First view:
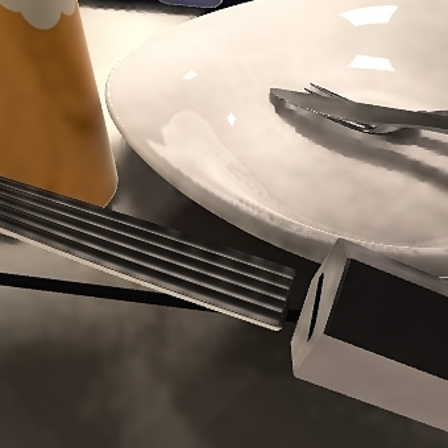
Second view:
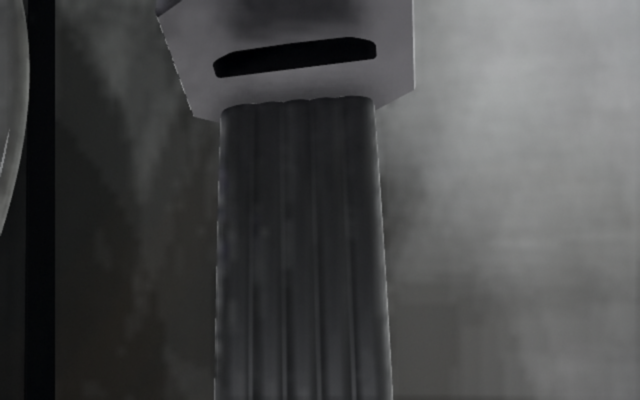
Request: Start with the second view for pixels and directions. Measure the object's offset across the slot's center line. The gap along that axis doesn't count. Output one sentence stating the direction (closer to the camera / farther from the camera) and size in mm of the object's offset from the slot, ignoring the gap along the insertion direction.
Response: The object is 1.5 mm farther from the camera.

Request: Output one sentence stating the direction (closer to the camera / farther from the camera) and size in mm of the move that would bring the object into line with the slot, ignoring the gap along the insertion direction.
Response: Move it 1.5 mm closer to the camera.

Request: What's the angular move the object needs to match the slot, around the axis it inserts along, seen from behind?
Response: 2 degrees counterclockwise

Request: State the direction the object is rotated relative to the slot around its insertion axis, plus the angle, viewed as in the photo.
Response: clockwise, 2°

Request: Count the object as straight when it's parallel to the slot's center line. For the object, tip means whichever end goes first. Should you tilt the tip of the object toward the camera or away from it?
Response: away

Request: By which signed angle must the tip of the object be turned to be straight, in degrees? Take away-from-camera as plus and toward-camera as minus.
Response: +6°
